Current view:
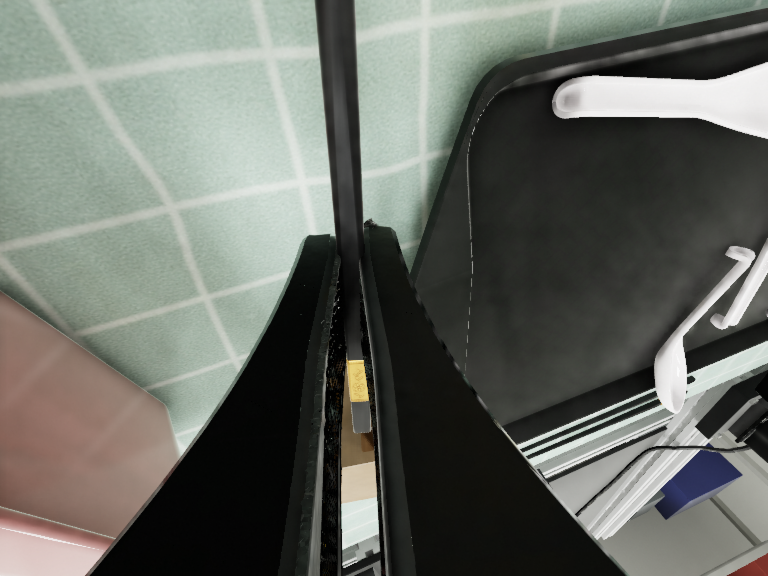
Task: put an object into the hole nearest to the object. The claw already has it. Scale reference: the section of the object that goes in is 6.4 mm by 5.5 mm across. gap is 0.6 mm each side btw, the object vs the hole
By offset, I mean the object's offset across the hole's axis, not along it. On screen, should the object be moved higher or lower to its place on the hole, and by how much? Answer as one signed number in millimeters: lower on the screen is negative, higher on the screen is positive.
-0.7 mm

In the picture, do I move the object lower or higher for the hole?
Move it lower in the picture.

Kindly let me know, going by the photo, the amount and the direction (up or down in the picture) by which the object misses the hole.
Up, 0.7 mm

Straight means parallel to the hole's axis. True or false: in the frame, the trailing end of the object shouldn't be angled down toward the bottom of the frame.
False

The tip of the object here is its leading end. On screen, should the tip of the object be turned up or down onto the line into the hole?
up

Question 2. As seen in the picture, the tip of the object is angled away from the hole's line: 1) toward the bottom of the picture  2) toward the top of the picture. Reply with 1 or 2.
1

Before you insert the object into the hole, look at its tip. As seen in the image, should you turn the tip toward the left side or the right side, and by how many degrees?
The right side, 15.0 degrees

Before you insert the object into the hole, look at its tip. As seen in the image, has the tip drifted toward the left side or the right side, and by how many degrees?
The left side, 15.0 degrees
